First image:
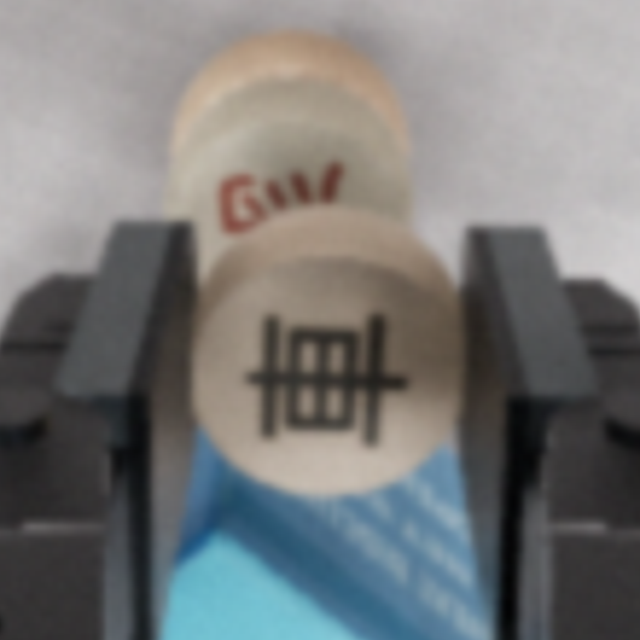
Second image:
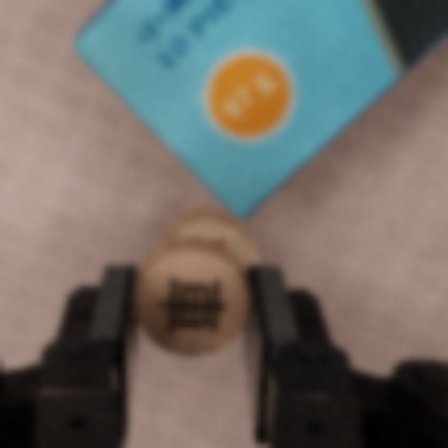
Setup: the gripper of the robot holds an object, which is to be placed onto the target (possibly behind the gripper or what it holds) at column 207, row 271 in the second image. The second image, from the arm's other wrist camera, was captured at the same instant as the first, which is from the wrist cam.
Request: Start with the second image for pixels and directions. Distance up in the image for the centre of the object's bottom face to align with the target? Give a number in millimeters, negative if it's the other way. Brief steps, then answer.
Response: Leading end at [191, 288], target at [207, 271]
Gap along the axis ≈ 16.6 mm
Pushed straight on, it lands at [191, 270]
Its miss has a component of 0.9 px up in the image
Scale that way ≈ 4.07 px/mm
Offset = 0.9 / 4.07 = 0.2 mm
So: -0.2
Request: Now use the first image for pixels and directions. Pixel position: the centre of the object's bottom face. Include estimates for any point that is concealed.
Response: [329, 323]
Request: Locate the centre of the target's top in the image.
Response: [289, 229]
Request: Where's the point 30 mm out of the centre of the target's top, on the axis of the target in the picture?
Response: [285, 408]
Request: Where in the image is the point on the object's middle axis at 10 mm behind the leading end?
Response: [327, 377]
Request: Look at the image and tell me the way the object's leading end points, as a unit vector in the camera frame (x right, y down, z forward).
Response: [-0.04, -0.35, 0.93]
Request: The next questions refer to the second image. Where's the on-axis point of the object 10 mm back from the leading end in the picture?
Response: [191, 305]
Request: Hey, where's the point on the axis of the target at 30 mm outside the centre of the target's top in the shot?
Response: [209, 306]
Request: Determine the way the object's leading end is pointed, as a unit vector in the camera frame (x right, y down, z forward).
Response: [0.06, -0.37, 0.93]
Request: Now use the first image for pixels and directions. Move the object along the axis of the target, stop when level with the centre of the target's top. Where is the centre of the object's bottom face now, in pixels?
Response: [327, 231]
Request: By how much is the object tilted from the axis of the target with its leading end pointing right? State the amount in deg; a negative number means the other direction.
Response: 1
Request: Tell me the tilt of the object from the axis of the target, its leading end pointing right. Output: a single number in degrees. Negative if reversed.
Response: 1
